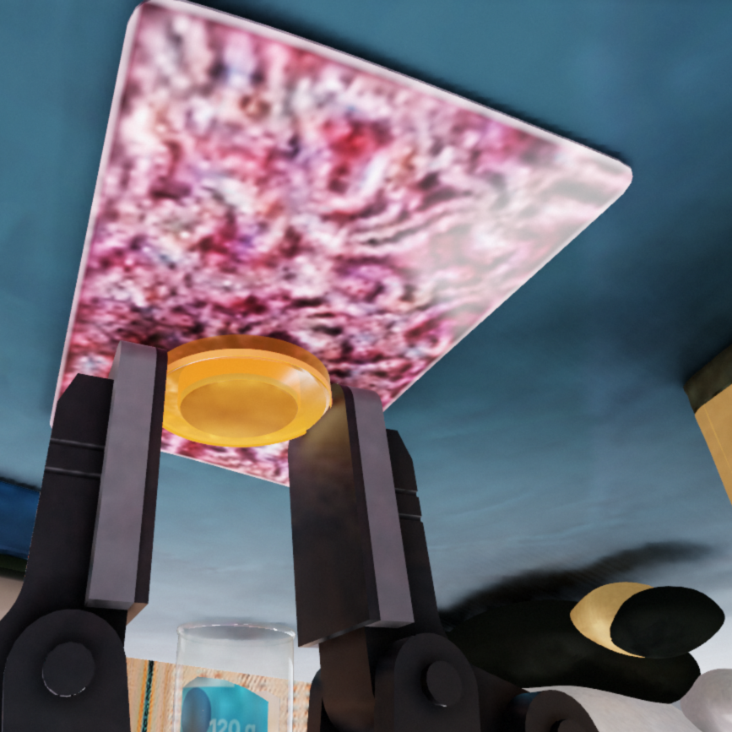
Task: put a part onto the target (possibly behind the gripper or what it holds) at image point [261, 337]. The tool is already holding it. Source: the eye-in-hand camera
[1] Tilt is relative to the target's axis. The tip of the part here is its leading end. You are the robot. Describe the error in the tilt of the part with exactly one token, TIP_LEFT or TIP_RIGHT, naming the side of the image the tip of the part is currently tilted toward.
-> TIP_LEFT

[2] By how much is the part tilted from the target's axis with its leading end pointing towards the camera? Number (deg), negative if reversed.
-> 1

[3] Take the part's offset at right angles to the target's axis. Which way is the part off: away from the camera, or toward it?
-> away

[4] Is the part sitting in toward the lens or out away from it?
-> out

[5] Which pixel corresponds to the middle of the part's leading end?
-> (239, 383)

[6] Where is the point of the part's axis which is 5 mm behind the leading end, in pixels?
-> (239, 409)

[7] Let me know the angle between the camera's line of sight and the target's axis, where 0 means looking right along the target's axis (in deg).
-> 53 degrees

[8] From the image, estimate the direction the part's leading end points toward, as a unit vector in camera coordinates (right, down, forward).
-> [0.00, -0.87, 0.49]

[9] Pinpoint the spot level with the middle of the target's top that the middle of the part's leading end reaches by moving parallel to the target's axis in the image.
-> (240, 365)

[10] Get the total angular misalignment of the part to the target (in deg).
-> 2 degrees
